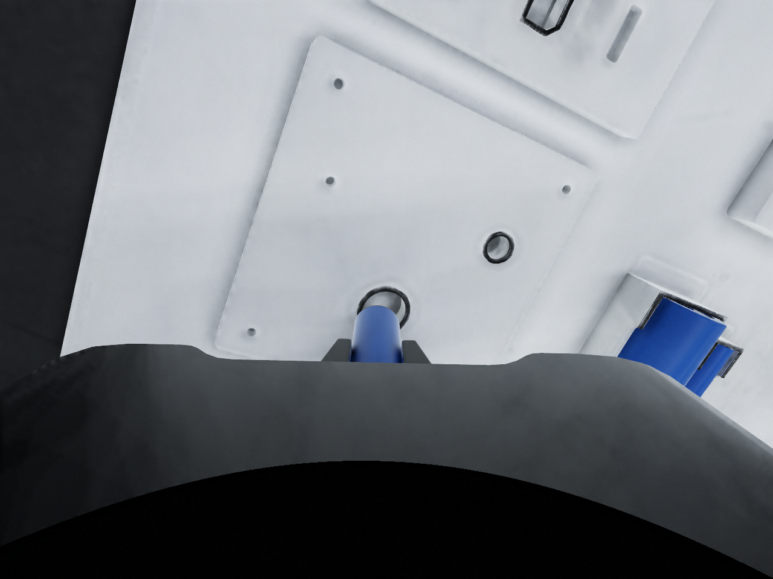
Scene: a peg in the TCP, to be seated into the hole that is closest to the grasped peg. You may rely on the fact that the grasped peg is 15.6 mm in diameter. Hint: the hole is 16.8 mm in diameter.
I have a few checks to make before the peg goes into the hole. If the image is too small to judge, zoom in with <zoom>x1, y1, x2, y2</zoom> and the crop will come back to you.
<zoom>320, 270, 440, 390</zoom>
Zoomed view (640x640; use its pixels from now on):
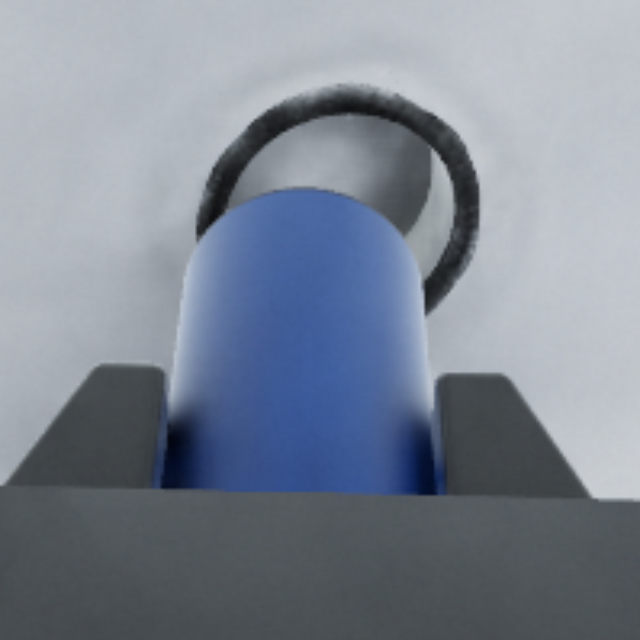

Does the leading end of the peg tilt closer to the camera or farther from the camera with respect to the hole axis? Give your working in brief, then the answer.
Leading end at (303, 293)
20 mm back along its center line: (299, 446)
If it were straight, that would be at (363, 450)
The difference has a component of 25.1 px closer to the camera
At about 14.69 px/mm, that's 25.1 / 14.69 = 1.7 mm
Its tail end leans asin(1.7 / 20) = 5° that way, so its leading end points farther from the camera
Answer: farther

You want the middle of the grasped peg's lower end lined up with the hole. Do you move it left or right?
right

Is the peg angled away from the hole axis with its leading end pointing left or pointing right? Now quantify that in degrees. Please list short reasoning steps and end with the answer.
Leading end at (303, 293)
20 mm back along its center line: (299, 446)
If it were straight, that would be at (363, 450)
The difference has a component of 57.7 px left
At about 17.35 px/mm, that's 57.7 / 17.35 = 3.3 mm
Its tail end leans asin(3.3 / 20) = 9° that way, so its leading end points right
Answer: right, 9°

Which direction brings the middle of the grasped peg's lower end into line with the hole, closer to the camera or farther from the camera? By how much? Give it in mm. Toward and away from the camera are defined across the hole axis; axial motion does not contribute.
farther, 3.9 mm
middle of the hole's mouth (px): (341, 223)
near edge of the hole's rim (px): (300, 123)
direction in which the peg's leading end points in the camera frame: [-0.01, -0.37, 0.93]
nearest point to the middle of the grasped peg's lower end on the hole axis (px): (382, 316)
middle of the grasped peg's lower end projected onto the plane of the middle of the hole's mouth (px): (267, 200)
